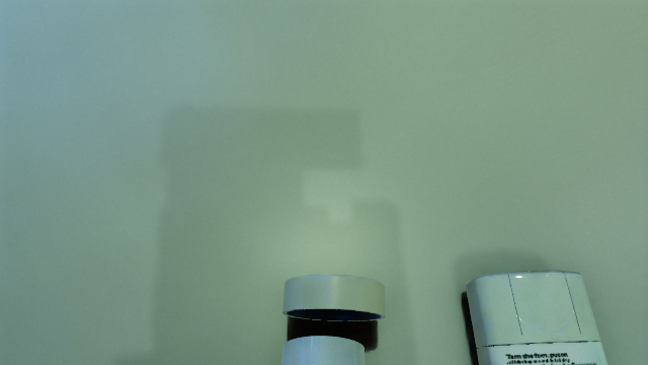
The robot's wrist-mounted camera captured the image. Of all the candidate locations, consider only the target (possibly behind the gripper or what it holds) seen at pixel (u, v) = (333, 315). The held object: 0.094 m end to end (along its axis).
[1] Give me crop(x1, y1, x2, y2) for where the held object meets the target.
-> crop(250, 175, 440, 365)
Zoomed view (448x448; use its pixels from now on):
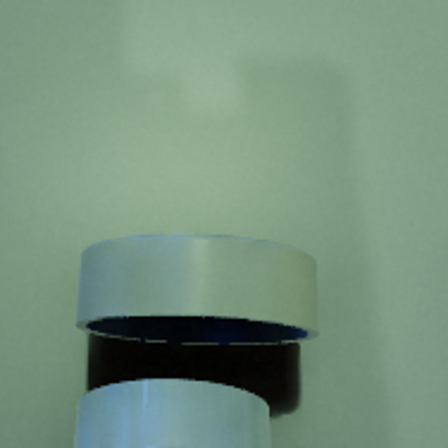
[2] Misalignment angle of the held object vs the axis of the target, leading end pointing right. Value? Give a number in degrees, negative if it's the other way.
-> -0.9
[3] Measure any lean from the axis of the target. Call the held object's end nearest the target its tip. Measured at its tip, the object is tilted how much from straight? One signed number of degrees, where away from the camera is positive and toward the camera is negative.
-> +13.3°
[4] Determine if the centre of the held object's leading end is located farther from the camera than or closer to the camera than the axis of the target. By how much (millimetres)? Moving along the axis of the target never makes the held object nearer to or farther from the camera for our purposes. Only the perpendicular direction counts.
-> Can't tell exactly from this view: probably between 7.0 mm closer and 7.0 mm farther. A closer look or another angle would help.
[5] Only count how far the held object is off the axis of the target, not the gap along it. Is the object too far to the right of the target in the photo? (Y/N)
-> N
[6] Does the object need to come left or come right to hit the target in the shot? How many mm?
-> Right, 3.4 mm
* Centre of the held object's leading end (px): [173, 409]
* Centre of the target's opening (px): [196, 331]
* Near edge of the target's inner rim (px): [198, 316]
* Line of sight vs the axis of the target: 83.6°
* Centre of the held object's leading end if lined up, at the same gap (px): [194, 409]
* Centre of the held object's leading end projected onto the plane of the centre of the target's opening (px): [175, 333]
